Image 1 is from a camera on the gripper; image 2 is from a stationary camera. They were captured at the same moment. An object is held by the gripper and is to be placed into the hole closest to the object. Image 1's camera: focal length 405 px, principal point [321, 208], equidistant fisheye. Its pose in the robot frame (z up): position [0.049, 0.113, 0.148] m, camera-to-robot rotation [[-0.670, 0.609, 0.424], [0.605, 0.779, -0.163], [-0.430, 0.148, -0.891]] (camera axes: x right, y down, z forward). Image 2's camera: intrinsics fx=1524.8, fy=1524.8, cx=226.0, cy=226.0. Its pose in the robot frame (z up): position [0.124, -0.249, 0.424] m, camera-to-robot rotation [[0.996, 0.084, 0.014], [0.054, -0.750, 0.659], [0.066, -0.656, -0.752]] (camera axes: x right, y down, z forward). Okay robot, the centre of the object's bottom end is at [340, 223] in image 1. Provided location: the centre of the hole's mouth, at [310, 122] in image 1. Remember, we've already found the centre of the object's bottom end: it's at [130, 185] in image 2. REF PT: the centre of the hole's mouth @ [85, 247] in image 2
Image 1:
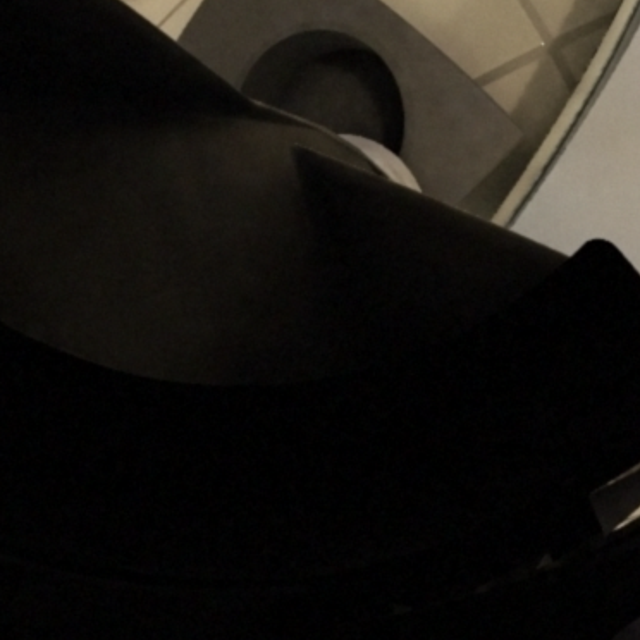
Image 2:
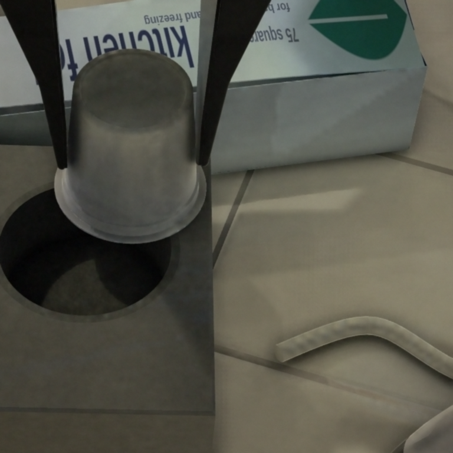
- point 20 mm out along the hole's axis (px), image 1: [274, 119]
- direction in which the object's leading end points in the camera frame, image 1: [0.44, -0.14, 0.89]
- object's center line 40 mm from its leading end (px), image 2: [133, 102]
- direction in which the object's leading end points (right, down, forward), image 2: [-0.07, 0.64, 0.76]
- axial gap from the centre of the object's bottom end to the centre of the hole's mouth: 1 mm
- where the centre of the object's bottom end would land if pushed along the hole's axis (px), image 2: [130, 186]
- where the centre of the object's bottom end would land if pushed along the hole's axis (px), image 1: [341, 223]
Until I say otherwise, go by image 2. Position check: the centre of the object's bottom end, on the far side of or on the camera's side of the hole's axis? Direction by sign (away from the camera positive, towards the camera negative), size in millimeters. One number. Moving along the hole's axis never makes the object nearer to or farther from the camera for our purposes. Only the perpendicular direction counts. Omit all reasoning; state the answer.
27
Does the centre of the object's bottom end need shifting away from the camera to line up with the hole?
no
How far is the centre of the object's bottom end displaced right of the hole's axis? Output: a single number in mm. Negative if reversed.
15
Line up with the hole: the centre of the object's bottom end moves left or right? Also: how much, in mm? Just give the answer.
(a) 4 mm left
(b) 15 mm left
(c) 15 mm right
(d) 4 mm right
b
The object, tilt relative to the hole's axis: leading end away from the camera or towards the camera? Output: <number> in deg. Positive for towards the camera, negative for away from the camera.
-1
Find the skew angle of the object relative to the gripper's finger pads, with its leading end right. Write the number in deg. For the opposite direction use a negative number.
0
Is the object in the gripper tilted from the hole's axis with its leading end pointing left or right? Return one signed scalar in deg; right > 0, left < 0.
0
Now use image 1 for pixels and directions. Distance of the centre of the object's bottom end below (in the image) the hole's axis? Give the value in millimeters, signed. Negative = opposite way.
31
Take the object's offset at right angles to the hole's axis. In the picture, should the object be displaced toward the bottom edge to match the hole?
No
